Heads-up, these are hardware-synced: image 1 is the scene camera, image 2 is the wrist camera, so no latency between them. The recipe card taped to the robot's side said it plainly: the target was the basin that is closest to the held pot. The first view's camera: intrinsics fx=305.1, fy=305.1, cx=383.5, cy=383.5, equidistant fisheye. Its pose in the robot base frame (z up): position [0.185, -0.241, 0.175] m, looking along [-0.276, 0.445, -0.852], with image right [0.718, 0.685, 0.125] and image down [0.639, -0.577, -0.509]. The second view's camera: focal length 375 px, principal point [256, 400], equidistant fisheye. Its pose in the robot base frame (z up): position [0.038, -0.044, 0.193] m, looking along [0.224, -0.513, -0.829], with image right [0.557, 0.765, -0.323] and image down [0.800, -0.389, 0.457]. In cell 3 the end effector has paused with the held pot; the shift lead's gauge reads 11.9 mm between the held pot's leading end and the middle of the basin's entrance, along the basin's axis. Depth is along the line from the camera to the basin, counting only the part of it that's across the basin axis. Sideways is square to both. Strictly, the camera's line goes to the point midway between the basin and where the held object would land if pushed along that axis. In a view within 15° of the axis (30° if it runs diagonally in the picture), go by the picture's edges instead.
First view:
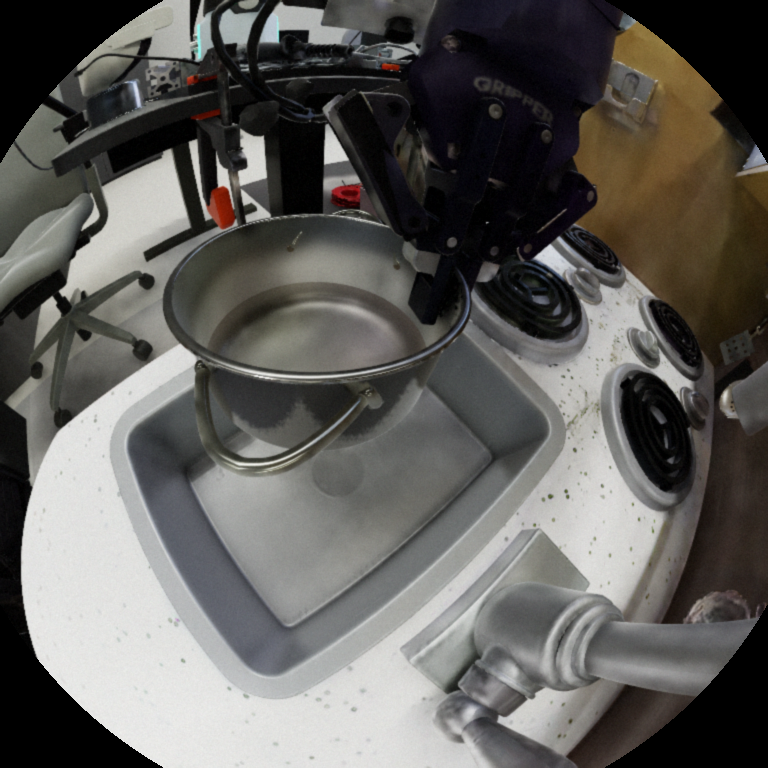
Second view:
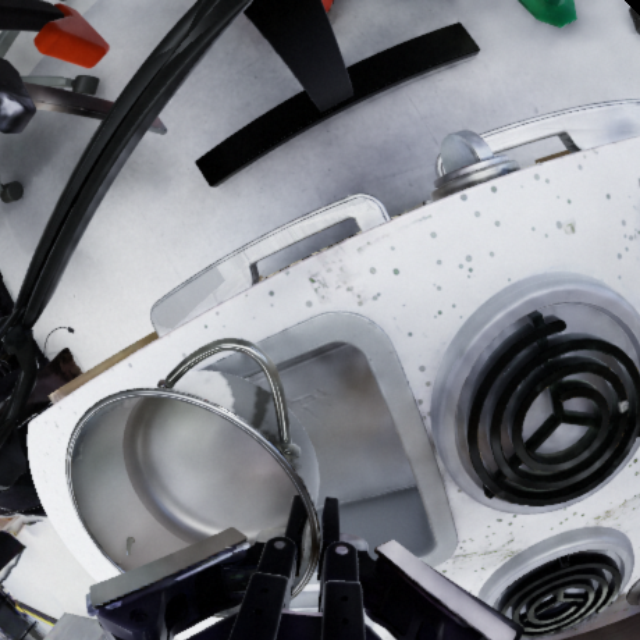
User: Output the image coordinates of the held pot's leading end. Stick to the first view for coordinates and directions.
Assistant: [316, 362]

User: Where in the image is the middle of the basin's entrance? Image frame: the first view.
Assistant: [339, 439]

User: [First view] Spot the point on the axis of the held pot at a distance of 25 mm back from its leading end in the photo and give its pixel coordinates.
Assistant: [316, 327]

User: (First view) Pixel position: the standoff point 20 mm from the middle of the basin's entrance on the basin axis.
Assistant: [339, 424]

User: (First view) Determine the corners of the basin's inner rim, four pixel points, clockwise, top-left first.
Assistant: [120, 433], [398, 276], [557, 425], [260, 686]

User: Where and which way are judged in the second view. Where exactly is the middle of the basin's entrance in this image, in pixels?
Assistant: [243, 503]

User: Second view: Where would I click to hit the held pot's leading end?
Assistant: [221, 463]

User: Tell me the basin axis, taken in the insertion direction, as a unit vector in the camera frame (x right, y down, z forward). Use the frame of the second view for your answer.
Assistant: [0.32, -0.46, 0.83]

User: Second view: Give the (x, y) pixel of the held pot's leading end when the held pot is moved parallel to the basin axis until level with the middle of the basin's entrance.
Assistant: [229, 452]

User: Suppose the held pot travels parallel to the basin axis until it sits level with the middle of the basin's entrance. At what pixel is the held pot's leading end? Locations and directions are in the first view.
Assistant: [317, 373]

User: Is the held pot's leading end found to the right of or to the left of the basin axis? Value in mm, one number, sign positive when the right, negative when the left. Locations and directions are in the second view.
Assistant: -24.4

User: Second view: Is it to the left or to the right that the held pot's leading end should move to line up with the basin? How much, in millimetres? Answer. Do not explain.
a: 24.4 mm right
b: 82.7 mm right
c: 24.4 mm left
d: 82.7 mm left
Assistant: a

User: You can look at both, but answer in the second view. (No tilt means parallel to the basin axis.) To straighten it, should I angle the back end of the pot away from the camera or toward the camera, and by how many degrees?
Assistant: Away from the camera, 9.5 degrees

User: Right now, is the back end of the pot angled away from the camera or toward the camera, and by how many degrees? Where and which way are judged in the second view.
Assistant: Toward the camera, 9.5 degrees

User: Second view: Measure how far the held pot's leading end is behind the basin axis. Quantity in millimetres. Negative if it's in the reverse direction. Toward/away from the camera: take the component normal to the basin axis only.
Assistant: -34.4

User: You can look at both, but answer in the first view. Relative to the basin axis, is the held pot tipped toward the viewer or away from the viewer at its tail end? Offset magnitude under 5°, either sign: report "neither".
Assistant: away

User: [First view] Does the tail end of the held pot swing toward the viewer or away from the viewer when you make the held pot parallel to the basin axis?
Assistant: toward

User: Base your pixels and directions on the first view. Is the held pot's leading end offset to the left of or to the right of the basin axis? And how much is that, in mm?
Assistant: 9.0 mm left
